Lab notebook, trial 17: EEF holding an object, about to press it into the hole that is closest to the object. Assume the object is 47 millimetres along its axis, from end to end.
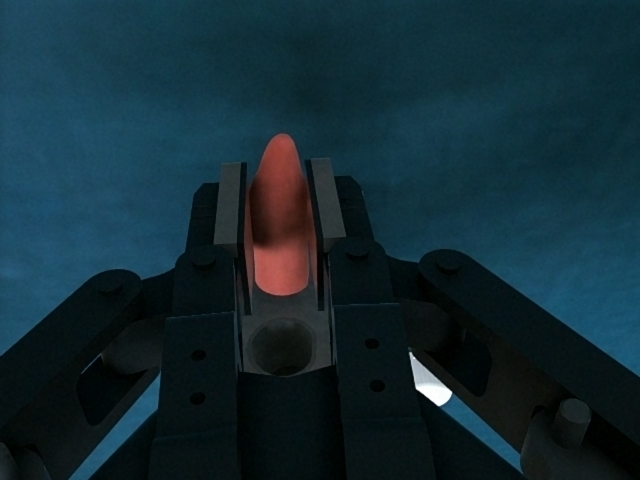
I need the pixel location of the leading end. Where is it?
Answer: (282, 277)
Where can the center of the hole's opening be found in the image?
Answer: (282, 348)
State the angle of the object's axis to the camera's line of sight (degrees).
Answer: 49°
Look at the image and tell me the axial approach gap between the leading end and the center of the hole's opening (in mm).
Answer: 19 mm
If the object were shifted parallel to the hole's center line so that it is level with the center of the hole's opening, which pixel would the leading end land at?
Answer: (288, 313)
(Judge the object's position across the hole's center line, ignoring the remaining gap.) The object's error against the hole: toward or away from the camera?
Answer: Away
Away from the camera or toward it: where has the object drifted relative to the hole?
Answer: Away from it
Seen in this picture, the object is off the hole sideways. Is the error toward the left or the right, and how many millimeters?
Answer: Toward the right, 4 mm
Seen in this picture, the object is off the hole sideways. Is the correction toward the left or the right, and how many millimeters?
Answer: Toward the left, 4 mm
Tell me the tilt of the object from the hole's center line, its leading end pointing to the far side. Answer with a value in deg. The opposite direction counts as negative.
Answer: -12
